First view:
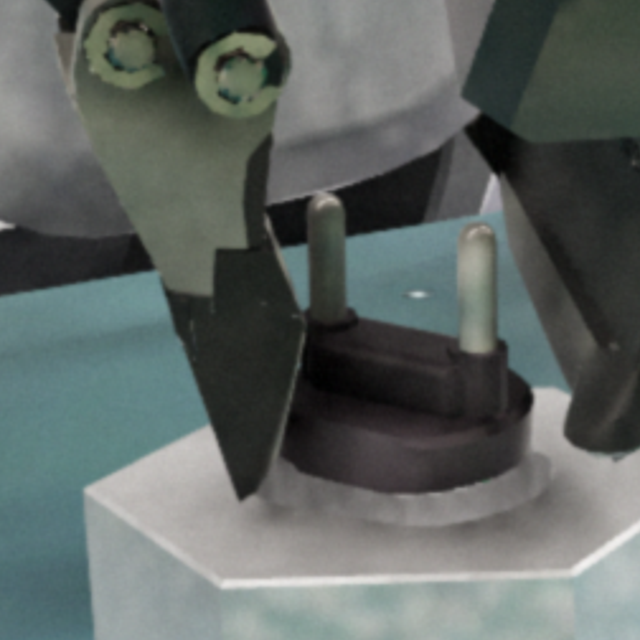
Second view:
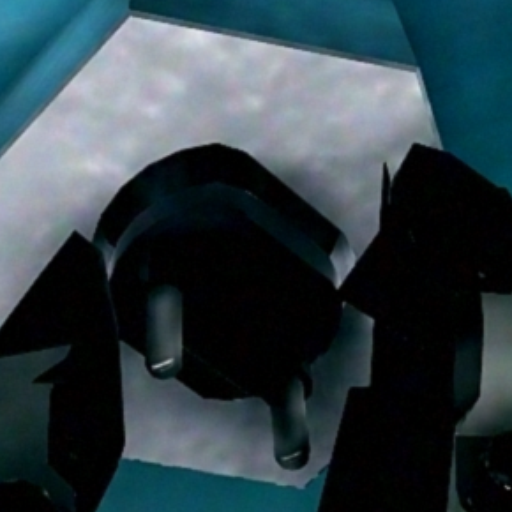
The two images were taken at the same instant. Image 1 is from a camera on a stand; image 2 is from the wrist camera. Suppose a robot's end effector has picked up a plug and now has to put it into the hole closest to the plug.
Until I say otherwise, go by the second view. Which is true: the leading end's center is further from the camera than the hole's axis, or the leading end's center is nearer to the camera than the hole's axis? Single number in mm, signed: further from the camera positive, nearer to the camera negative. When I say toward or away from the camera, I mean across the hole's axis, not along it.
0.0
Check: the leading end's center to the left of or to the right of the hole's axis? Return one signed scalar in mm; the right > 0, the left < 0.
0.2
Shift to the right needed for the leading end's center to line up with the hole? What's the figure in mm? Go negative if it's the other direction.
-0.2
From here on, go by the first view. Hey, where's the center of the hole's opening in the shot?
[403, 475]
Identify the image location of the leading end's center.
[403, 447]
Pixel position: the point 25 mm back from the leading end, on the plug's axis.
[400, 234]
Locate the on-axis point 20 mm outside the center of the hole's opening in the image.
[395, 302]
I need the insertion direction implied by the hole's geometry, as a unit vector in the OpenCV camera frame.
[0.04, 0.95, 0.32]
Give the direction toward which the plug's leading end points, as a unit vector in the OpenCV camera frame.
[0.01, 0.92, 0.40]
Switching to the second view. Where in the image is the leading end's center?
[223, 279]
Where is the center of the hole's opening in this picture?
[221, 267]
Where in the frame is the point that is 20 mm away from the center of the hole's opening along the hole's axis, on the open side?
[223, 346]
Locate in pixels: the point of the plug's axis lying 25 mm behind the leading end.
[228, 401]
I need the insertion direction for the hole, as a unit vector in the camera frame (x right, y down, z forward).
[-0.02, -0.36, 0.93]
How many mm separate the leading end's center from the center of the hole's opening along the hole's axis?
3.3 mm
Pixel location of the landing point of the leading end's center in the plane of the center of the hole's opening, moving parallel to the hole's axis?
[223, 267]
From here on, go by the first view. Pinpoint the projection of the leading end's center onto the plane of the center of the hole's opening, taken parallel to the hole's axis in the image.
[404, 475]
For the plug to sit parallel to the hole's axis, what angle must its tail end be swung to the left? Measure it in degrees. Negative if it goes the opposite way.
1.5
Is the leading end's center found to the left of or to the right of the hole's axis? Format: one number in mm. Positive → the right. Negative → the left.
0.2
